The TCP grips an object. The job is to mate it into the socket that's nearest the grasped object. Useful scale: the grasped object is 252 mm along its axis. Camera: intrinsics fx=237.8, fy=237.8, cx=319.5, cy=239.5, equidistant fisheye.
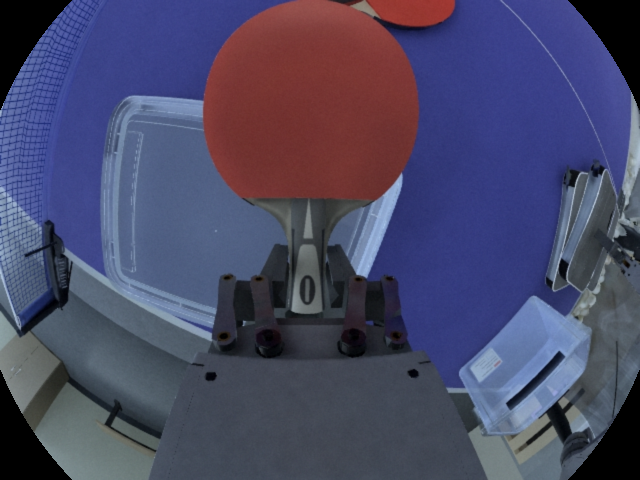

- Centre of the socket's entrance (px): (304, 314)
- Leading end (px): (307, 305)
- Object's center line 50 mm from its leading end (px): (307, 257)
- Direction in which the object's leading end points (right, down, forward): [-0.04, 0.92, 0.40]
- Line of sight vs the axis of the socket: 52 degrees
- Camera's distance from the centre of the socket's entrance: 22.4 cm
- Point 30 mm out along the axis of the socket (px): (304, 287)
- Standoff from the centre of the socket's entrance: 10 mm
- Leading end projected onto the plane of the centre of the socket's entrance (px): (307, 313)
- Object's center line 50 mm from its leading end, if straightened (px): (307, 256)
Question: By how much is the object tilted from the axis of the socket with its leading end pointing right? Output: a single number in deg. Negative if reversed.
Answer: 0
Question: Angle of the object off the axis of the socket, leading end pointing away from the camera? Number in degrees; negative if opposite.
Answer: 4
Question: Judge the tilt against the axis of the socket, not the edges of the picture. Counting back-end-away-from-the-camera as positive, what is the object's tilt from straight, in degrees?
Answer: -4 degrees
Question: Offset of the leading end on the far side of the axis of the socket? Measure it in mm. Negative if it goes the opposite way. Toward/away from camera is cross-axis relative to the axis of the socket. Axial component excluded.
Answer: 2
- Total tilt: 4 degrees
